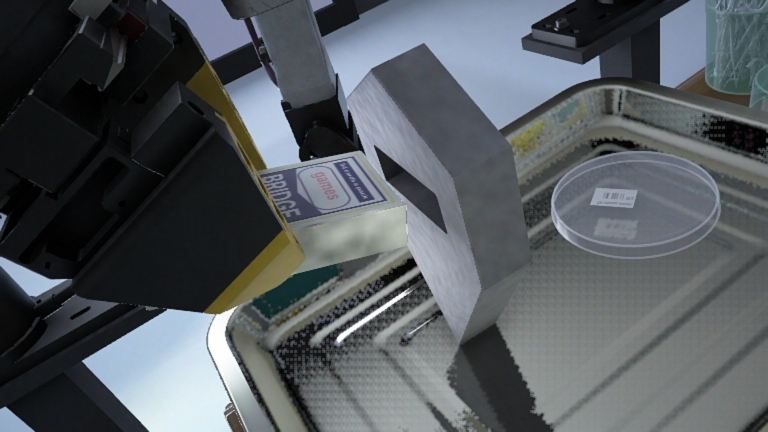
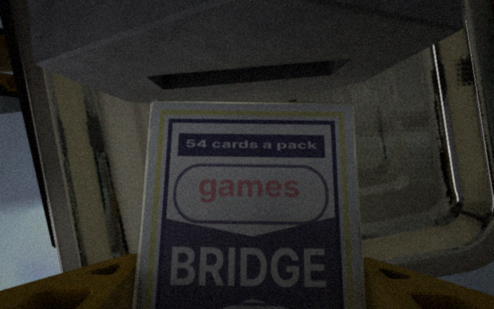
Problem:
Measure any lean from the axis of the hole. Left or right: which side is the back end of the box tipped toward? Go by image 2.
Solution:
Left

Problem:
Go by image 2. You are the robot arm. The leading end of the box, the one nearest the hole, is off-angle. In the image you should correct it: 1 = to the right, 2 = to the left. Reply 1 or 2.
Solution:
2

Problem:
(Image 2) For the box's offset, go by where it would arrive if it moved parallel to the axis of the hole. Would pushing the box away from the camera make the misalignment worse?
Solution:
No

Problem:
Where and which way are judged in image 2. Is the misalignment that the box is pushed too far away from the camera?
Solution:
No

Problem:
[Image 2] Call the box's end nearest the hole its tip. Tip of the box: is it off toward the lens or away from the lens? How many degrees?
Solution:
Away from the lens, 15°

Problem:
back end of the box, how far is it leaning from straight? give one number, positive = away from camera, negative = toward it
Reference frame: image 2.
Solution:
-15°
